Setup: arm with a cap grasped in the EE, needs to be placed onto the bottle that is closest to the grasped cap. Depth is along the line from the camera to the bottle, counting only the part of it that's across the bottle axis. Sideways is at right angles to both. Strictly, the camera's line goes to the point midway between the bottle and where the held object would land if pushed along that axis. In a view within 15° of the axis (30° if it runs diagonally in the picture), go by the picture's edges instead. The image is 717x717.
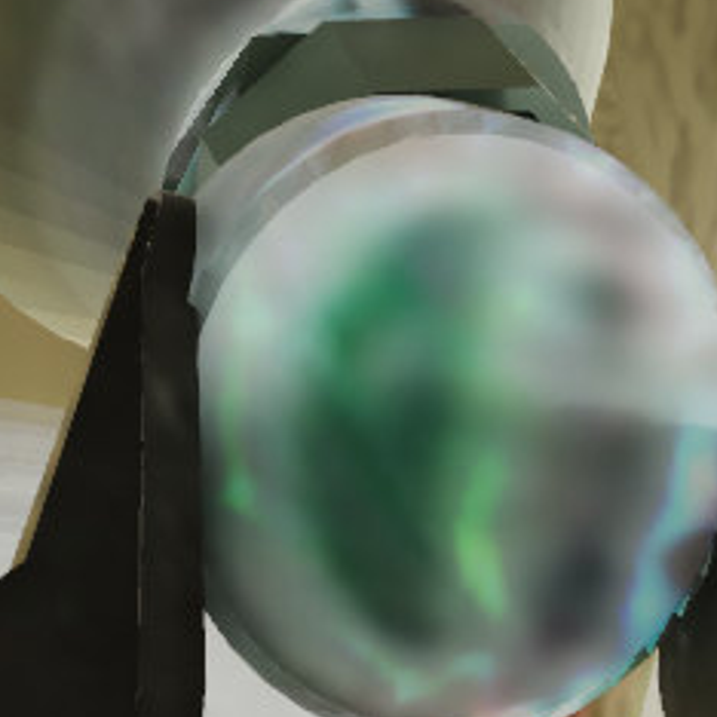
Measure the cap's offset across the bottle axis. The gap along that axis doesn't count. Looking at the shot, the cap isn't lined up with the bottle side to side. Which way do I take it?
Right
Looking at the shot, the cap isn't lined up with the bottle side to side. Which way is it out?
Left
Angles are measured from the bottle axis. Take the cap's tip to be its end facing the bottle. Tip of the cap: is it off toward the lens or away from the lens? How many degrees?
Away from the lens, 17°
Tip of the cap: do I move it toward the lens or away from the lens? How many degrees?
Toward the lens, 17°
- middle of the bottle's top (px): [441, 286]
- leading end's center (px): [396, 378]
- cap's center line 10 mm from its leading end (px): [443, 414]
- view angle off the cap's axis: 17 degrees
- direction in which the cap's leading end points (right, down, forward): [-0.24, 0.08, 0.97]
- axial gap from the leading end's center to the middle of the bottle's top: 5.5 mm
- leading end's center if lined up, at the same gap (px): [472, 332]
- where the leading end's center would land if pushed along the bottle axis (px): [368, 330]
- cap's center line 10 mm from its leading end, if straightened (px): [453, 474]
